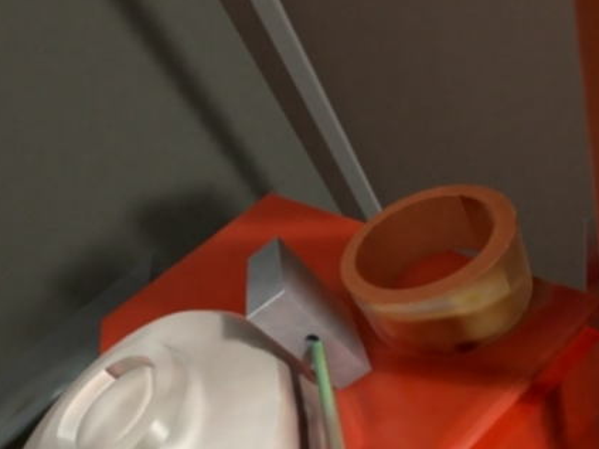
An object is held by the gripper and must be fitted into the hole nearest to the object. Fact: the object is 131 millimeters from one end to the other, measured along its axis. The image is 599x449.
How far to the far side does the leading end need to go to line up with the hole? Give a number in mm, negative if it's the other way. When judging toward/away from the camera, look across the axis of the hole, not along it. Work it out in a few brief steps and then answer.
Leading end at (317, 345), hole at (311, 340)
Gap along the axis ≈ 2.0 mm
Pushed straight in, it lands at (317, 342)
Its miss has a component of 3.2 px to the far side
Scale that way ≈ 1.44 px/mm
Offset = 3.2 / 1.44 = 2.2 mm
Final answer: -2.2
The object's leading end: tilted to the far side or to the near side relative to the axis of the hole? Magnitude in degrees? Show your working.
If it were straight, the object would be seen about 45° from end-on
It's seen about 58° from end-on
Its tail end leans 58 - 45 = 13° to the far side, so its leading end points to the near side
Final answer: Near side, 13 degrees
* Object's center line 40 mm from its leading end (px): (332, 425)
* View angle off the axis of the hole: 44 degrees
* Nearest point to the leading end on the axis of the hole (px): (311, 343)
